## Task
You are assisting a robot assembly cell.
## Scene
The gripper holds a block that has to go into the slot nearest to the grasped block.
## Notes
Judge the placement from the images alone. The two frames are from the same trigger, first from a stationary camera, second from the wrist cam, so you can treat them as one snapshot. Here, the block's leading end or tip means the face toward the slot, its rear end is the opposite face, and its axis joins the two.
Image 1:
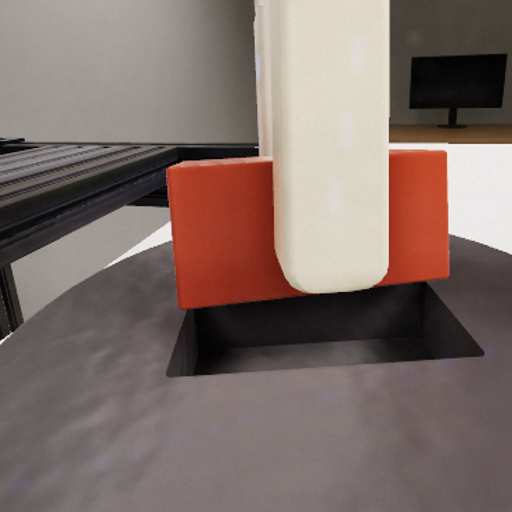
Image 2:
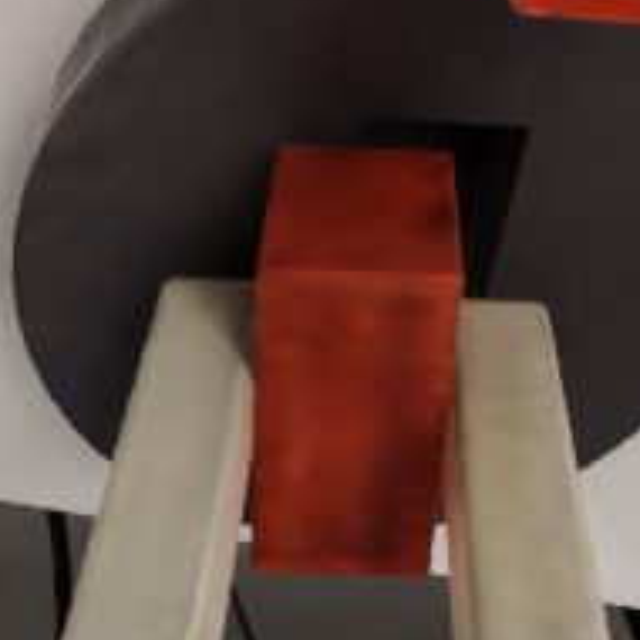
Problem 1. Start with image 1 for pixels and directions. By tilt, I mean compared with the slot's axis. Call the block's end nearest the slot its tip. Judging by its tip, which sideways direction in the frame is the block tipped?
Right
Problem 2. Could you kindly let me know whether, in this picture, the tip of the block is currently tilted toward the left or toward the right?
The tip is tilted toward the right.
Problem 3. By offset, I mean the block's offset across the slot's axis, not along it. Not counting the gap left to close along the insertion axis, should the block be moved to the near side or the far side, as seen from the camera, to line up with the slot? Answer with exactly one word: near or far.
near
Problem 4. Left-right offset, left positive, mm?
2.3 mm
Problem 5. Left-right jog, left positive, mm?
-2.3 mm
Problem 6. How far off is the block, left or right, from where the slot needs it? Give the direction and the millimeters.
2.3 mm left
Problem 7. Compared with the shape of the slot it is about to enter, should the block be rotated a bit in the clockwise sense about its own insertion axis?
Yes
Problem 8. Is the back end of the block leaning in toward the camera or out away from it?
away
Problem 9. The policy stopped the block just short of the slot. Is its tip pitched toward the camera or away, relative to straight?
Its tip is pitched toward the camera.
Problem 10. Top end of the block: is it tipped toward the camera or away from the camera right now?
away
